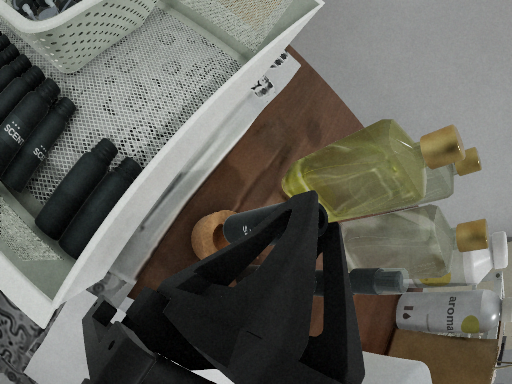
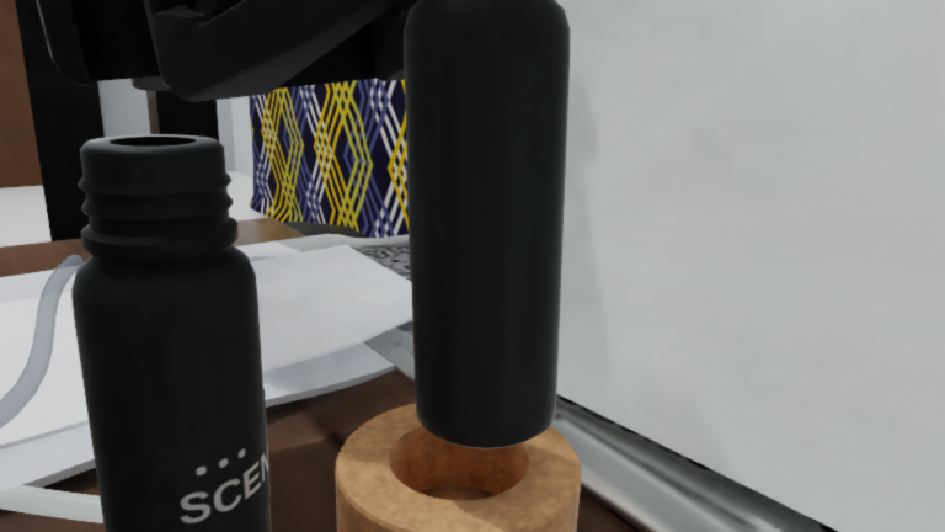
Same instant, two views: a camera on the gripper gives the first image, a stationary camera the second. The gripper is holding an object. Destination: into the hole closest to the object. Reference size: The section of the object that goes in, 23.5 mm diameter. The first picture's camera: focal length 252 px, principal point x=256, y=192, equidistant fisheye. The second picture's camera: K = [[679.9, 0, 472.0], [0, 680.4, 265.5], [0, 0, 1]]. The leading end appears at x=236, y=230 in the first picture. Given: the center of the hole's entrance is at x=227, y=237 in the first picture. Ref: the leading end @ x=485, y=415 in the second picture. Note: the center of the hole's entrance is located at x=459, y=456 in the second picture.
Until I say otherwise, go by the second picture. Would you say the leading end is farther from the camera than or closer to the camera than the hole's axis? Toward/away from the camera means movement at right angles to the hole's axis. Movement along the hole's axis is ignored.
Closer

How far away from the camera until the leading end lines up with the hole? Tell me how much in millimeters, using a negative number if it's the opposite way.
3.6

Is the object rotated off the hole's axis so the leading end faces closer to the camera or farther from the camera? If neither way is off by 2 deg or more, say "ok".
ok

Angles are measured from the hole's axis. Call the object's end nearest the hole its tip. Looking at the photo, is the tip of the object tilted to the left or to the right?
To the right.
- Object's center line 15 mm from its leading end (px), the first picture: x=246, y=228
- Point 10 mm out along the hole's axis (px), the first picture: x=233, y=237
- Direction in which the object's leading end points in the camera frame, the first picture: [-0.55, 0.19, 0.82]
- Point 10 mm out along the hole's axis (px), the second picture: x=460, y=406
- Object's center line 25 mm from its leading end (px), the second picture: x=486, y=276
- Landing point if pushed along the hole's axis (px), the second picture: x=483, y=469
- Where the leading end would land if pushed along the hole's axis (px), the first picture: x=230, y=231
